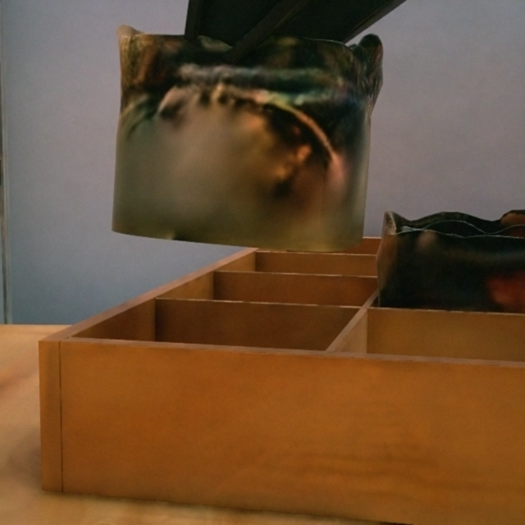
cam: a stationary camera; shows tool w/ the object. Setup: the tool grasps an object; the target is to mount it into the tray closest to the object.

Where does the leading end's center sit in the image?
(241, 237)
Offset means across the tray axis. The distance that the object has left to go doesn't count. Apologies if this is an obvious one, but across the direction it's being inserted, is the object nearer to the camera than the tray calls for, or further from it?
nearer
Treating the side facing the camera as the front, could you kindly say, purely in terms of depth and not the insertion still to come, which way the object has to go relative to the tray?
Toward the back
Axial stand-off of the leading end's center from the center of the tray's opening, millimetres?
30.0 mm
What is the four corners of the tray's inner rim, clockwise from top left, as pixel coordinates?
(67, 339), (154, 298), (361, 307), (323, 353)
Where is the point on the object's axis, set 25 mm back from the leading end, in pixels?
(246, 161)
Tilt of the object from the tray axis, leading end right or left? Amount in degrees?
left, 3°
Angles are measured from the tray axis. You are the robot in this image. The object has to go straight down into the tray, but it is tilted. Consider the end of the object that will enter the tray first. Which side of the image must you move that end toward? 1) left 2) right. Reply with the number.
2
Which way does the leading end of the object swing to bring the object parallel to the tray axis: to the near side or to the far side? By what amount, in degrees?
far side, 1°
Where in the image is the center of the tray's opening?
(227, 321)
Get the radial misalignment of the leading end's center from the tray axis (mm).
8.6 mm
